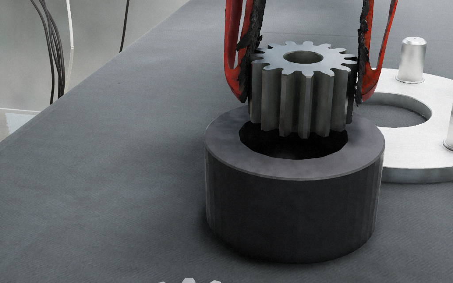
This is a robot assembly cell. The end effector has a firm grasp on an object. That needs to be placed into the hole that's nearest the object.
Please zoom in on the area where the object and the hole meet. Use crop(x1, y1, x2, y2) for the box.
crop(210, 20, 410, 220)
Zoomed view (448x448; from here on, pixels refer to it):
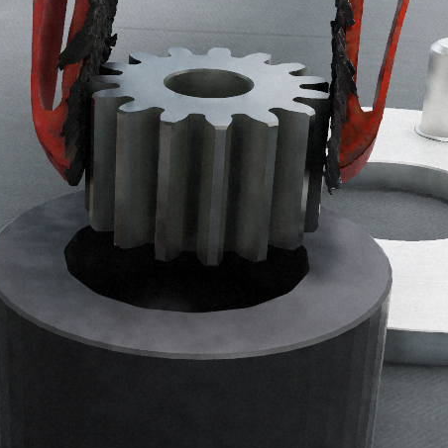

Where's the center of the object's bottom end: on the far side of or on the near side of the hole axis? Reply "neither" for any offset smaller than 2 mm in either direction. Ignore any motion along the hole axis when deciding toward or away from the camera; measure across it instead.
far side

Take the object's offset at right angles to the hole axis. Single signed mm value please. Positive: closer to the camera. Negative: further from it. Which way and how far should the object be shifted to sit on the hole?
9.8

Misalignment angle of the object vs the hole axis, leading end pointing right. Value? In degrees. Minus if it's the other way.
-1

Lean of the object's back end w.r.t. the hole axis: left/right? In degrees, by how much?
right, 1°
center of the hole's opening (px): (185, 255)
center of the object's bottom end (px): (200, 214)
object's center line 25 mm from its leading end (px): (208, 83)
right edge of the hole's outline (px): (310, 259)
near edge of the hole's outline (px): (182, 312)
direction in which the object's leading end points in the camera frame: [0.00, 0.89, 0.46]
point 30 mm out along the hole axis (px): (191, 94)
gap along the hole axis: 3.7 mm
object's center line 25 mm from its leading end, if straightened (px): (206, 83)
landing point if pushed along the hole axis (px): (199, 232)
